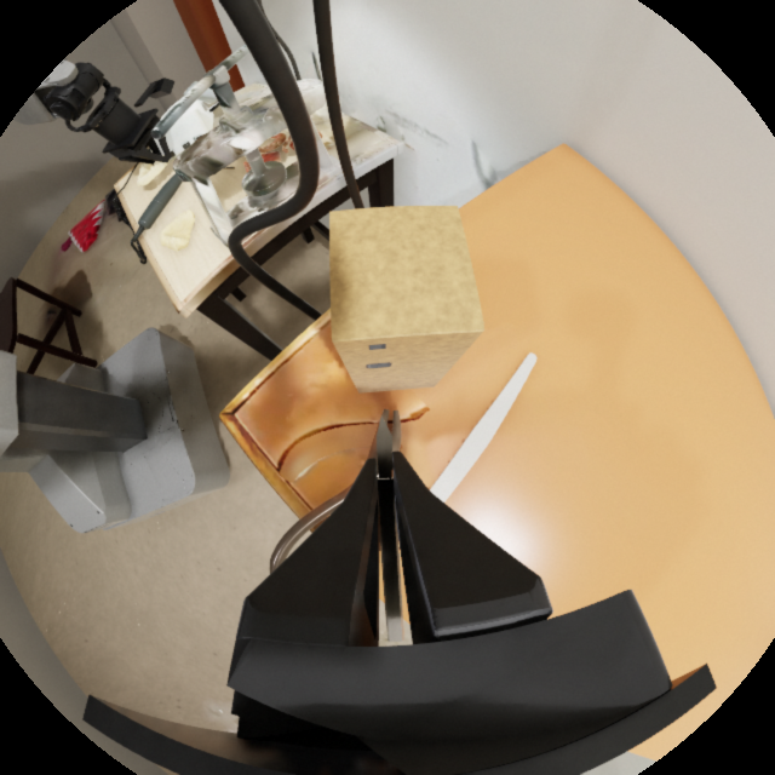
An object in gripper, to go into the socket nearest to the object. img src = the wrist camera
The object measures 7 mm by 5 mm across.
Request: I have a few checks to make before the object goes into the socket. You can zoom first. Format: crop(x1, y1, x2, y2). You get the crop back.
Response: crop(300, 310, 490, 500)
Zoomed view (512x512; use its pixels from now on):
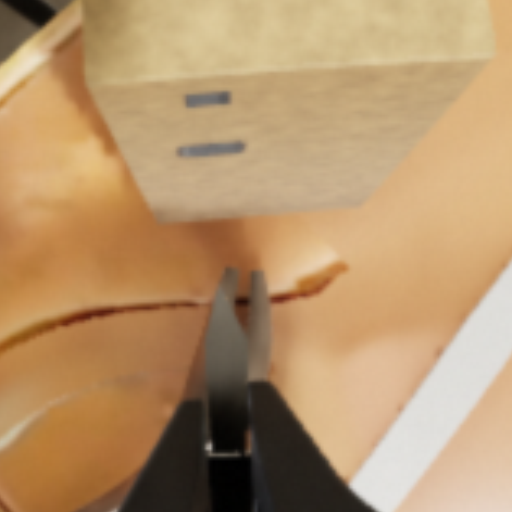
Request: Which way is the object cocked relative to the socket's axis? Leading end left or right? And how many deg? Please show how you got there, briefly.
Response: Leading end at (219, 283)
30 mm back along its center line: (232, 494)
If it were straight, that would be at (237, 494)
The difference has a component of 5.4 px left
At about 7.13 px/mm, that's 5.4 / 7.13 = 0.8 mm
Its rear end leans asin(0.8 / 30) = 2° that way, so its leading end points right
So: right, 2 degrees
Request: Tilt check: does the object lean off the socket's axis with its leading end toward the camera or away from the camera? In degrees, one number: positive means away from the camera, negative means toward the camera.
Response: -2
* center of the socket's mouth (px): (211, 149)
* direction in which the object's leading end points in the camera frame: [-0.06, -0.99, 0.14]
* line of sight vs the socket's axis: 76 degrees
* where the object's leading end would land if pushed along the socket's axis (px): (209, 160)
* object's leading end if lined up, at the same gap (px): (222, 279)
